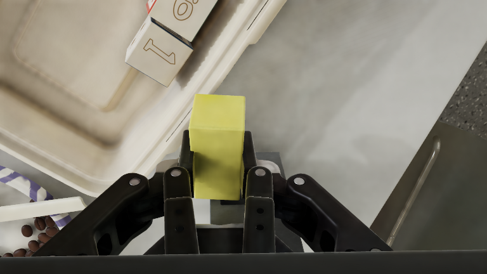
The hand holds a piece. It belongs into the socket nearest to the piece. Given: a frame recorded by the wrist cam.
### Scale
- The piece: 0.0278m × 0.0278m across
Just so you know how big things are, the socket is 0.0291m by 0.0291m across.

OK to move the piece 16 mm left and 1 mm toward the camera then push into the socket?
Not yet. That move goes the wrong way. Swing the piece's rear end 7° away from the camera, pivoting on its leading end. Roll it 5° counterclockwise, as seen from its rear end. Shift the piece 16 mm right and 1 mm toward the camera. Then guide it straight in.

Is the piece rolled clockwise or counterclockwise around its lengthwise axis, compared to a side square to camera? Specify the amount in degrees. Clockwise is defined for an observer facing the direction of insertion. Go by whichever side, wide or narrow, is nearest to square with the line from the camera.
clockwise, 4°

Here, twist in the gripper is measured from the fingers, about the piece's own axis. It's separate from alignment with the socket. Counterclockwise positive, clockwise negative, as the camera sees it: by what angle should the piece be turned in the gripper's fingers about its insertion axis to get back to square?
5°

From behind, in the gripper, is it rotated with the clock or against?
with

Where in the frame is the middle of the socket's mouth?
(242, 187)

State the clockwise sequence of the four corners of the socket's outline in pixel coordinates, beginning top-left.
(219, 172), (261, 171), (267, 203), (220, 205)

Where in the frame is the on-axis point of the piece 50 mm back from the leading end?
(218, 125)

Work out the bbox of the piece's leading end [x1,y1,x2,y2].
[194, 164, 240, 201]

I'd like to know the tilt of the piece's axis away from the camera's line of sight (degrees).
38°

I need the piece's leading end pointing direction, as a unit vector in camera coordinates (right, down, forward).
[-0.05, 0.71, 0.70]

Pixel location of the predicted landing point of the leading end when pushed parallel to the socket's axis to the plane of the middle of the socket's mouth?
(218, 184)
